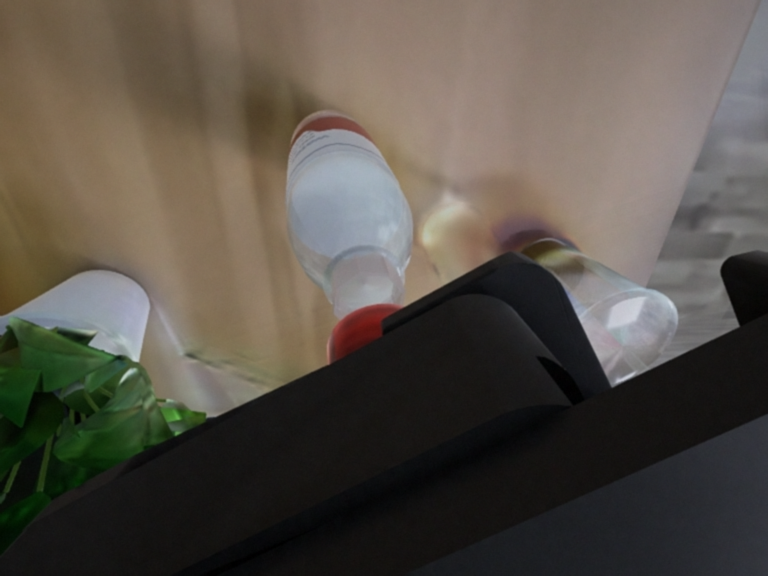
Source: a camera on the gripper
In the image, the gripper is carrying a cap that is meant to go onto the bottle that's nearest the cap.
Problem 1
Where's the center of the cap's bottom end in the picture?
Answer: [380, 347]
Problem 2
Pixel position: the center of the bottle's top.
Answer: [369, 303]
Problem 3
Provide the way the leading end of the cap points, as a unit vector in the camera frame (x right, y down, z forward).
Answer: [-0.16, -0.53, 0.84]
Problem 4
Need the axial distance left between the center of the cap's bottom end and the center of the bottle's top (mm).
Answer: 27 mm
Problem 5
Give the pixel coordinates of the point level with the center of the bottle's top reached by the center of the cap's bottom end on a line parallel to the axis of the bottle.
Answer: [368, 298]
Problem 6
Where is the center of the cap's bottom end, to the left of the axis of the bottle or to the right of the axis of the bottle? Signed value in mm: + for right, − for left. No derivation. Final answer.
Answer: 0
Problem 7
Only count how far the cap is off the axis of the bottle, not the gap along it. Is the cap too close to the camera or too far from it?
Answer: Too close
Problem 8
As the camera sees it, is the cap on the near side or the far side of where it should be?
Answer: the near side
